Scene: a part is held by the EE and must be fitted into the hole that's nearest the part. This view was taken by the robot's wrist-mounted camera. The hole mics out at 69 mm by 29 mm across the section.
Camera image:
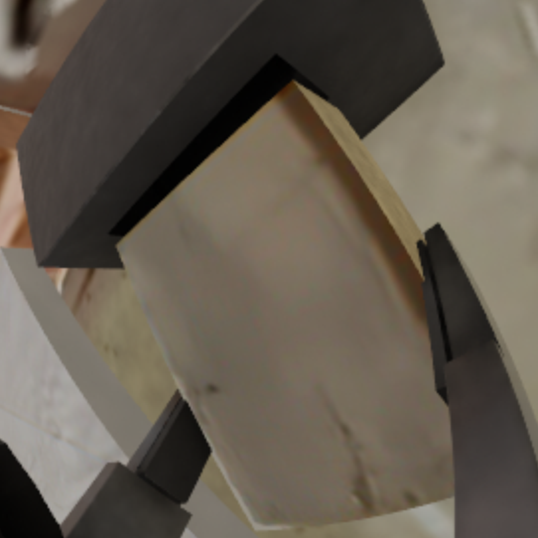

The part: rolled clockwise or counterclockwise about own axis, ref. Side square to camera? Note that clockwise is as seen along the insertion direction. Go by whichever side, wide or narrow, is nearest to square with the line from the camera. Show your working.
Across its leading end, its midline runs from (150, 242) to (318, 96)
Square to the camera, that would run from (115, 238) to (330, 121)
So it's rolled about 30° counterclockwise
So: counterclockwise
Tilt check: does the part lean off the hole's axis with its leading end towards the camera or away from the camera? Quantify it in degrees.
7° towards
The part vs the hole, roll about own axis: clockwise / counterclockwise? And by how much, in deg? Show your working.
Across its leading end, its midline runs from (150, 242) to (318, 96)
Matched to the hole, that would run from (148, 242) to (320, 97)
So it's rolled about 2° counterclockwise
So: 2° counterclockwise
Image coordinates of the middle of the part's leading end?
(222, 179)
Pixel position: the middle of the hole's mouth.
(215, 166)
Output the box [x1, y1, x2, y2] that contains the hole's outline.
[106, 53, 329, 240]
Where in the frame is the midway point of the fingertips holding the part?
(314, 332)
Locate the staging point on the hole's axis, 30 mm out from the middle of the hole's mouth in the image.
(266, 259)
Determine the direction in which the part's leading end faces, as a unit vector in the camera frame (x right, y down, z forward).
[-0.43, -0.83, 0.36]
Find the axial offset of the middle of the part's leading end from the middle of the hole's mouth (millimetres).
4.4
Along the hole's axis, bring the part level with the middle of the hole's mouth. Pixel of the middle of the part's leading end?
(215, 167)
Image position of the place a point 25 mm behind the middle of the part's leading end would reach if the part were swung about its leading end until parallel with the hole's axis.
(265, 257)
